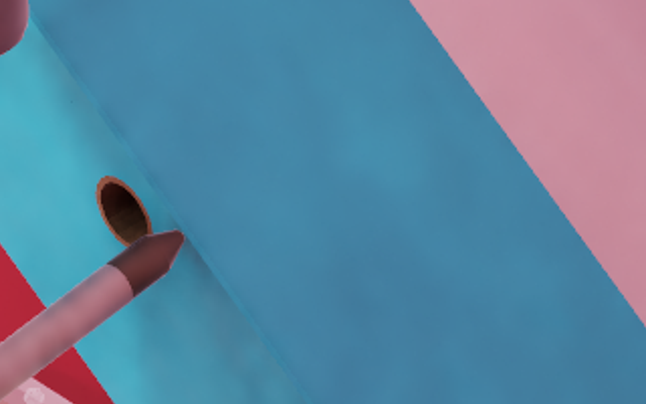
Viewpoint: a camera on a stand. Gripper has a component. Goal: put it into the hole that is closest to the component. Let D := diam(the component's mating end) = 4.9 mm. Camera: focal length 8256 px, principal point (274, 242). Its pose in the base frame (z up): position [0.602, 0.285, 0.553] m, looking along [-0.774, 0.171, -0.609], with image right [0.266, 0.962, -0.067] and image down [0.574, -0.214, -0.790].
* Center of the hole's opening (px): (124, 214)
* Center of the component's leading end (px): (181, 234)
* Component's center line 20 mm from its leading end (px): (43, 339)
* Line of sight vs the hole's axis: 60.2 degrees
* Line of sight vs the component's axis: 65.1 degrees
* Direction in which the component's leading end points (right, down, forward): [0.72, -0.55, 0.43]

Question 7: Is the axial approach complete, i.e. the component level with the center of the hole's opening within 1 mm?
Yes
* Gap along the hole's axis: 0.6 mm
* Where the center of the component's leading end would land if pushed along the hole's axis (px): (185, 232)

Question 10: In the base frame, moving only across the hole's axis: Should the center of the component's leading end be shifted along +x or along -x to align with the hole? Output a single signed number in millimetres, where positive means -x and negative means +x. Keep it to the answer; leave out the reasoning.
+8.9

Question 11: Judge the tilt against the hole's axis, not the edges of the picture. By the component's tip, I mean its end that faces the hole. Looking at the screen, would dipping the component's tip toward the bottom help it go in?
Yes

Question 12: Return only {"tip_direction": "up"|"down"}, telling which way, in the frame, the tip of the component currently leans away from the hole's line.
{"tip_direction": "up"}

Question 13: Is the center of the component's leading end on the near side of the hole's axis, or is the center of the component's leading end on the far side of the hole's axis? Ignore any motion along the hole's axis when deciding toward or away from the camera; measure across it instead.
Near side

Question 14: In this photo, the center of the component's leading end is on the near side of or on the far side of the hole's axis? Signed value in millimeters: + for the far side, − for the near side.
-9.1

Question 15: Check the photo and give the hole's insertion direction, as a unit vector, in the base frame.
[-0.46, 0.89, 0.00]

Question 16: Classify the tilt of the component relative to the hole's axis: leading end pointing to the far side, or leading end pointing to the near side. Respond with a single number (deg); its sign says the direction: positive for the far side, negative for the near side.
-5.0

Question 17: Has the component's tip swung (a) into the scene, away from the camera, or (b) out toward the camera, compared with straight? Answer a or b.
b
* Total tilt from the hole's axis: 7.2 degrees
